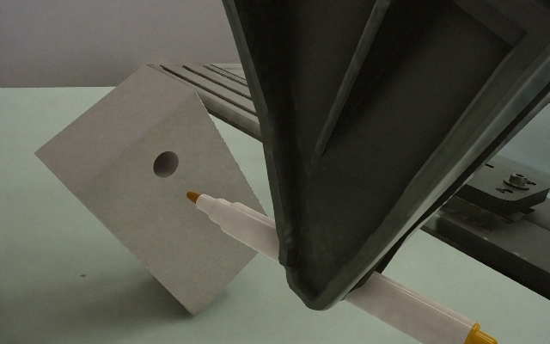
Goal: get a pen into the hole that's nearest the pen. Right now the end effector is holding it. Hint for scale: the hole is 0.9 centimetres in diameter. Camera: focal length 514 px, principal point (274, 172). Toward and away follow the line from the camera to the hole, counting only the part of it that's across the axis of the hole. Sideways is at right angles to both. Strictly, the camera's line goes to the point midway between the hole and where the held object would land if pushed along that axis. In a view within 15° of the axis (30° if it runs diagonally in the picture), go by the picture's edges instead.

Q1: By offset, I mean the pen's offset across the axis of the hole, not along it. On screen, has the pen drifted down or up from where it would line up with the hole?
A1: Down
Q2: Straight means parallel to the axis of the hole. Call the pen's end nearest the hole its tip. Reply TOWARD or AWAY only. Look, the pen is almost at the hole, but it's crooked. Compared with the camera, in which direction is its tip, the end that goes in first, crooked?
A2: TOWARD
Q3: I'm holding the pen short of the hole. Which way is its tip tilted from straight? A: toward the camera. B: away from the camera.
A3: A
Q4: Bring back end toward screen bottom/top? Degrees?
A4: Toward screen bottom, 7°
